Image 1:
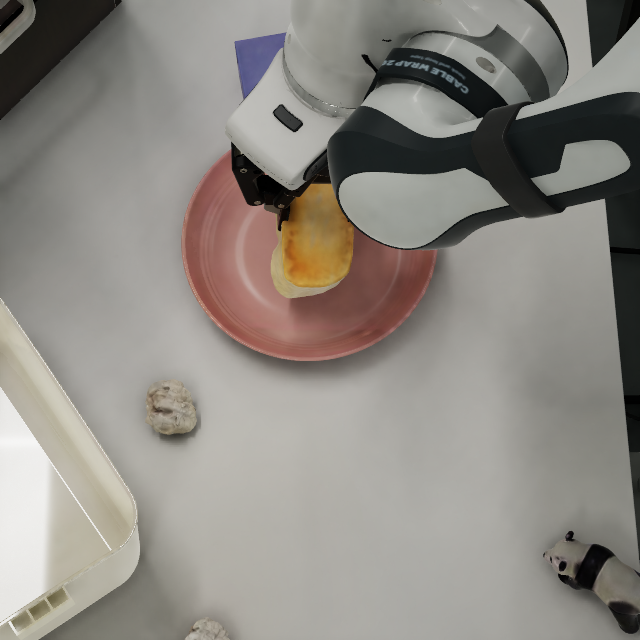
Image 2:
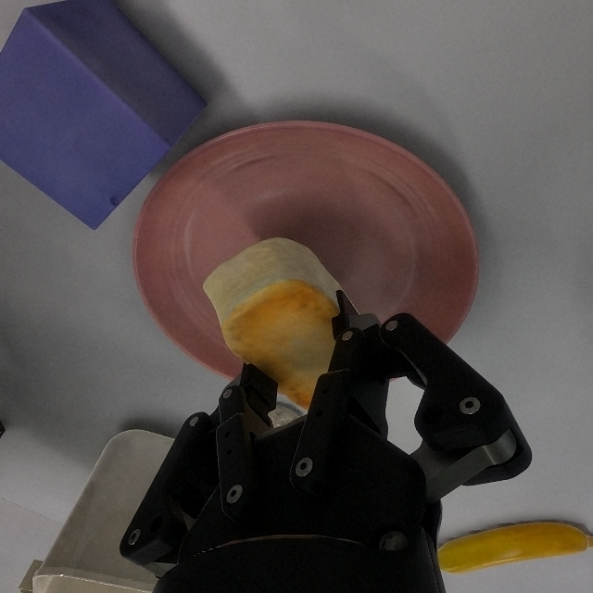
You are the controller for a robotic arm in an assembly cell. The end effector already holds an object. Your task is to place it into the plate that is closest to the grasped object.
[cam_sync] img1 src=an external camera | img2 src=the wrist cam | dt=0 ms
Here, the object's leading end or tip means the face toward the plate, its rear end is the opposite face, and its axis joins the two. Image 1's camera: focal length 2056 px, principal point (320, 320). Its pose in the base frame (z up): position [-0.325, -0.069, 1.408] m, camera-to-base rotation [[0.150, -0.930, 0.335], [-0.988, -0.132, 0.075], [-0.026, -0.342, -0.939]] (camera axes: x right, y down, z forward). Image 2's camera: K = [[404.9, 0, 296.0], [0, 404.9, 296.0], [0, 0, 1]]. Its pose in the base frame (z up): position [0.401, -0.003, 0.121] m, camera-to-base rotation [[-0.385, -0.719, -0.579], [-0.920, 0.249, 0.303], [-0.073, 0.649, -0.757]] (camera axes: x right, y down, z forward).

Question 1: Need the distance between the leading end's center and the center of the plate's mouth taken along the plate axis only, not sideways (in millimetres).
16.2
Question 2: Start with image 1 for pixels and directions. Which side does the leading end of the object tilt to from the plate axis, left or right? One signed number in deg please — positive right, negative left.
-9
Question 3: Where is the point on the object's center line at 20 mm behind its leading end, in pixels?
(312, 223)
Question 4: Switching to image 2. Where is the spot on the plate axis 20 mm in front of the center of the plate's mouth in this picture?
(298, 319)
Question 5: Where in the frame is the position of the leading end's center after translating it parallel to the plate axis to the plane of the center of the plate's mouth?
(300, 294)
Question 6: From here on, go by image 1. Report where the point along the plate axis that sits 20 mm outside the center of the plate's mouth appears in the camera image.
(308, 229)
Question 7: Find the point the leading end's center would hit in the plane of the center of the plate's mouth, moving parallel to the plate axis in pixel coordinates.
(309, 237)
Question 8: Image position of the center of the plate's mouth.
(309, 239)
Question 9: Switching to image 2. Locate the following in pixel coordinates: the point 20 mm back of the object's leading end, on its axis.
(304, 340)
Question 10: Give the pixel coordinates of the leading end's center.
(298, 313)
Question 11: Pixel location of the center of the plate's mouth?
(301, 296)
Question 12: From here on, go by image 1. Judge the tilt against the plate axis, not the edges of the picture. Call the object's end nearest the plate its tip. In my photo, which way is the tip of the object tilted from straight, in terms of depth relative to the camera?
Away from the camera
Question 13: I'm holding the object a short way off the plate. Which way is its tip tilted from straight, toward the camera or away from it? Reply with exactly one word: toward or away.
away
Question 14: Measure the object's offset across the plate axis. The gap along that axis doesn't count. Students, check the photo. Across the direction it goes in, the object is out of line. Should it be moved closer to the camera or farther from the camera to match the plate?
Closer
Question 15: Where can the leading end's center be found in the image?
(308, 229)
